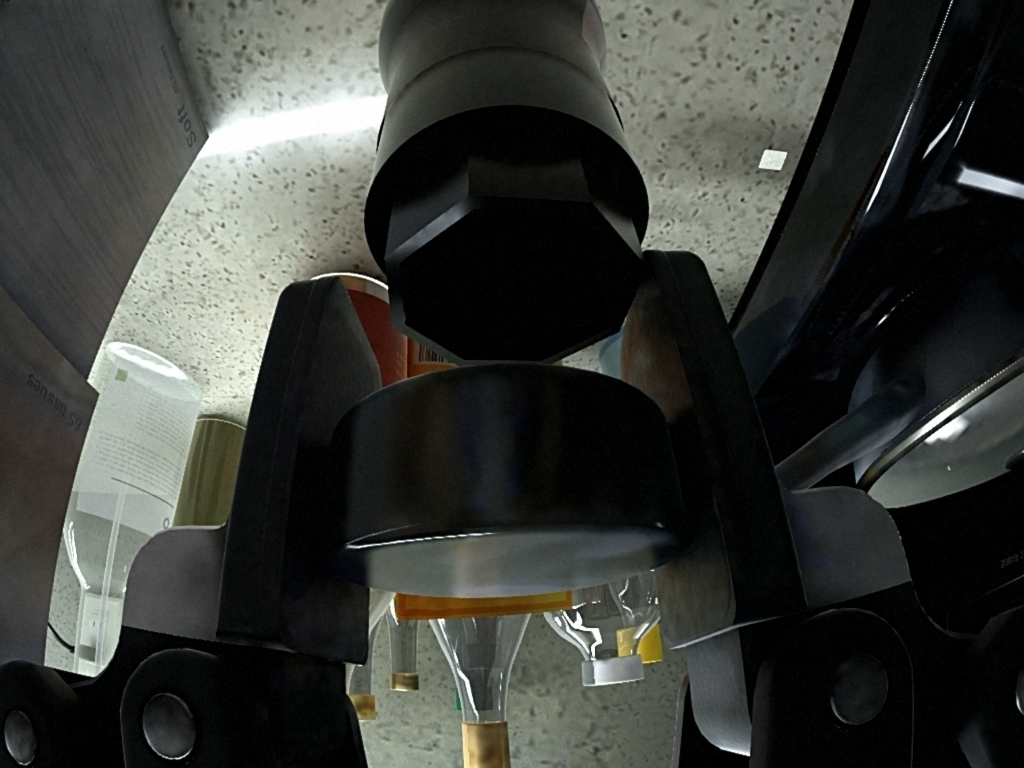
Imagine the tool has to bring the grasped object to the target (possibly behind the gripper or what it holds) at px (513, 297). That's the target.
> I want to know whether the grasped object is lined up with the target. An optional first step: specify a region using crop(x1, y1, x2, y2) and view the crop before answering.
crop(260, 170, 850, 760)
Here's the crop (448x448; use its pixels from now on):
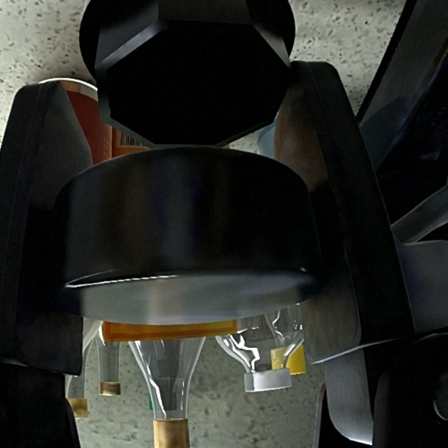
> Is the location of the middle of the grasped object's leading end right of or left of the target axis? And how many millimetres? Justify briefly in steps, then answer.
Leading end at (182, 211), target at (192, 96)
Gap along the axis ≈ 13.5 mm
Pushed straight on, it lands at (177, 127)
Its miss has a component of 16.6 px left
Scale that way ≈ 7.17 px/mm
Offset = 16.6 / 7.17 = 2.3 mm
=> left, 2.3 mm
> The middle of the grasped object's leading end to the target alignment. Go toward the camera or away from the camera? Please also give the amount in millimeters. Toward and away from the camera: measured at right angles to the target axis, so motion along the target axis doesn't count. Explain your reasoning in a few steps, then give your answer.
Leading end at (182, 211), target at (192, 96)
Gap along the axis ≈ 13.5 mm
Pushed straight on, it lands at (177, 127)
Its miss has a component of 29.8 px away from the camera
Scale that way ≈ 4.49 px/mm
Offset = 29.8 / 4.49 = 6.6 mm
=> toward, 6.6 mm
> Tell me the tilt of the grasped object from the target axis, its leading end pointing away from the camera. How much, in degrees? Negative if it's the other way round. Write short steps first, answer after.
If it were straight, the grasped object would be seen about 65° from end-on
It's seen about 66° from end-on
Its back end leans 66 - 65 = 1° away from the camera, so its leading end points toward the camera
=> -1
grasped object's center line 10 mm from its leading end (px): (186, 288)
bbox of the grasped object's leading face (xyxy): [55, 141, 307, 251]
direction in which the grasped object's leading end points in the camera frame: [-0.06, -0.86, 0.51]
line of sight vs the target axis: 49°
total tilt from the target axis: 1°
